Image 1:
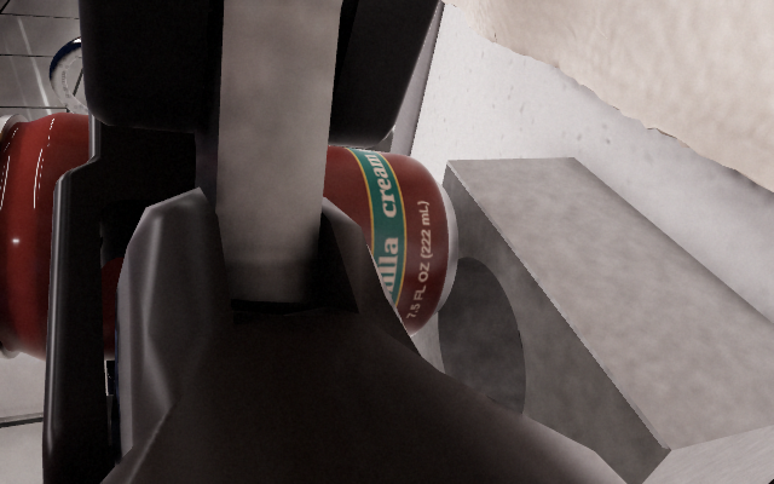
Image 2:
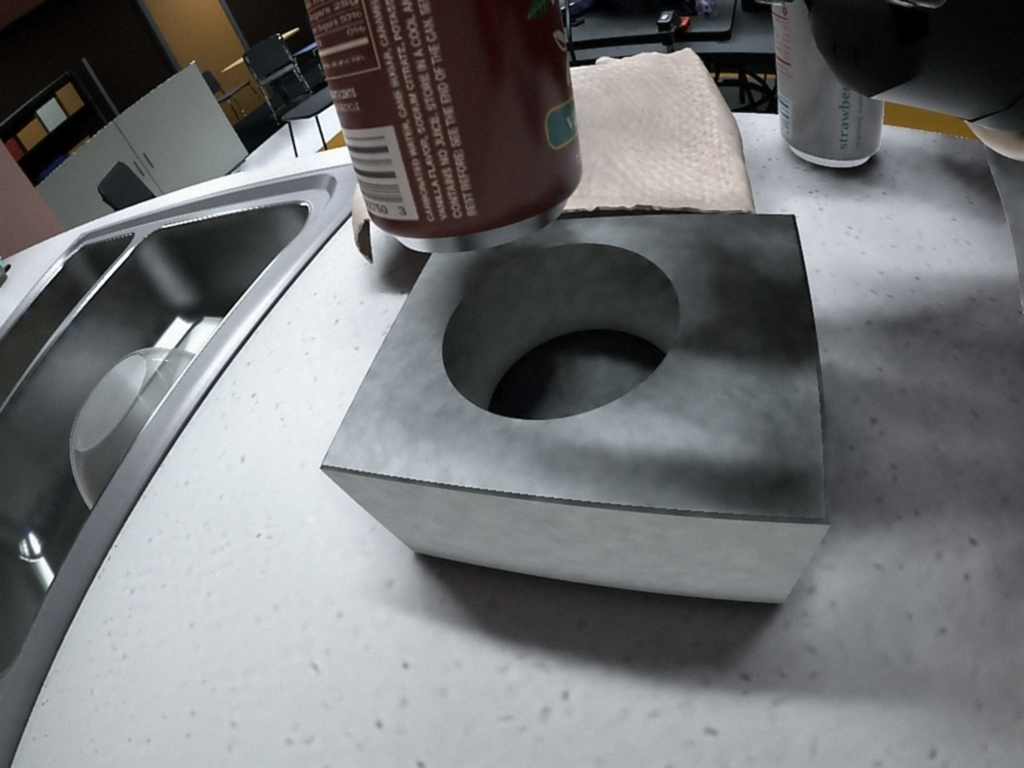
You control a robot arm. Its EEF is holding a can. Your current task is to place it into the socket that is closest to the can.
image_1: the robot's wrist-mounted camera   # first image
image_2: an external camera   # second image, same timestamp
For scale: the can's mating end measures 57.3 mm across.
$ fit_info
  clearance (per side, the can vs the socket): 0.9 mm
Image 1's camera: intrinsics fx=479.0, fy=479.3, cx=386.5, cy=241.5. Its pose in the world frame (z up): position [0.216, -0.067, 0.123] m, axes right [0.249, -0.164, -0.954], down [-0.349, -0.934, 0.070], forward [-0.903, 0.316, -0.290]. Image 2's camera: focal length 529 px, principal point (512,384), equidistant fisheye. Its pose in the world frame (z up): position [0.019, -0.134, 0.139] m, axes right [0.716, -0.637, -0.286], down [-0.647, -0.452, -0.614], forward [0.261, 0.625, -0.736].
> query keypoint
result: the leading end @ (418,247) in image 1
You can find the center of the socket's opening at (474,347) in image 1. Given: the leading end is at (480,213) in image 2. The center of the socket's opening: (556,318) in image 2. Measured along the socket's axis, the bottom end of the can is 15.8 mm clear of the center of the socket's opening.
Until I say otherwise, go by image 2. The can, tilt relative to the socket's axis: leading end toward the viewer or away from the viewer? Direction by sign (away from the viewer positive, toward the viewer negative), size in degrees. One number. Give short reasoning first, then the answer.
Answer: If it were straight, the can would be seen about 61° from end-on
It's seen about 68° from end-on
Its rear end leans 68 - 61 = 7° away from the viewer, so its leading end points toward the viewer
=> -7
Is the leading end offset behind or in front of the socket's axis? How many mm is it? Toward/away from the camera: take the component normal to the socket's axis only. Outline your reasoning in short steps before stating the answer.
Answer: Image 2: leading end at (480,213), socket at (556,318)
Image 1: leading end at (418,247), socket at (474,347)
Let g be the gap along the axis, d the offset away from image 2's camera, and s the offset to the right in image 2
s ≈ -8.8 mm
In image 2 it looks 33.4 mm out along the axis: 0.74 g + 0.67 d + 0.03 s = 33.4
In image 1 it looks 11.7 mm out along the axis: 0.9 g - 0.18 d - 0.39 s = 11.7
Solving: g = 15.8 mm, d = 32.8 mm
=> Behind, 32.8 mm
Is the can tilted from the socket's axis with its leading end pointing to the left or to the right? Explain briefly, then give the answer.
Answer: Leading end at (480,213)
50 mm back along its center line: (440,31)
If it were straight, that would be at (411,43)
The difference has a component of 31.1 px to the right
At about 4.34 px/mm, that's 31.1 / 4.34 = 7.2 mm
Its rear end leans asin(7.2 / 50) = 8° that way, so its leading end points to the left
=> Left
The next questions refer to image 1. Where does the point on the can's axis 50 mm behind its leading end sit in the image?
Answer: (260,243)
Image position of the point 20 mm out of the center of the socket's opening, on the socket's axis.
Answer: (416,355)
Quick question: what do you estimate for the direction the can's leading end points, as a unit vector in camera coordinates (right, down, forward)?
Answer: [0.90, 0.03, 0.44]
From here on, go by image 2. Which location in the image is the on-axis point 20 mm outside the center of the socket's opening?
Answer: (535,253)
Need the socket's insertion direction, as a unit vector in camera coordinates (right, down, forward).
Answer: [0.29, 0.61, 0.74]
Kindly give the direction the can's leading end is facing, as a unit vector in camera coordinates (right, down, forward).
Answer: [0.17, 0.74, 0.65]
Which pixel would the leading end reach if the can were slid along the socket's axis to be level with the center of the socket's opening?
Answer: (498,257)
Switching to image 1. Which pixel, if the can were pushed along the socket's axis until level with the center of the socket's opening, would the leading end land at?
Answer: (463,244)
